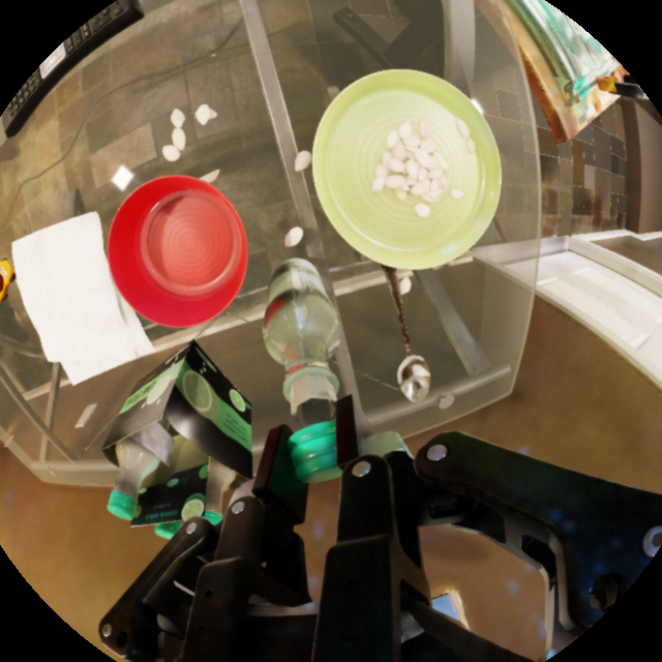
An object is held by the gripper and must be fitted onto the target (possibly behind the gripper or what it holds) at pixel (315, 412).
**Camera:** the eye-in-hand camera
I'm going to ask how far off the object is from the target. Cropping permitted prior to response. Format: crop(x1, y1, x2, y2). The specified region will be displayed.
crop(260, 360, 390, 490)
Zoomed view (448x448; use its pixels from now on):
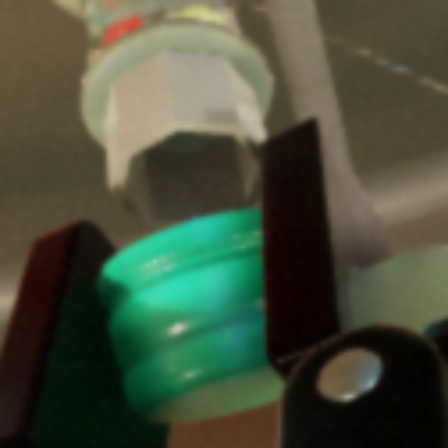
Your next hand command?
Swing the object's back end 6.2° left and 18.3° towards the camera, pivoting on its leading end. Then push it straight on.
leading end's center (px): [204, 256]
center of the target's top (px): [191, 179]
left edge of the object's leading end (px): [96, 285]
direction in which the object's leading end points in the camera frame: [-0.29, -0.72, 0.63]
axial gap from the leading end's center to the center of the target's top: 12.4 mm
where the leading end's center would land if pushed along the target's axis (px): [190, 178]
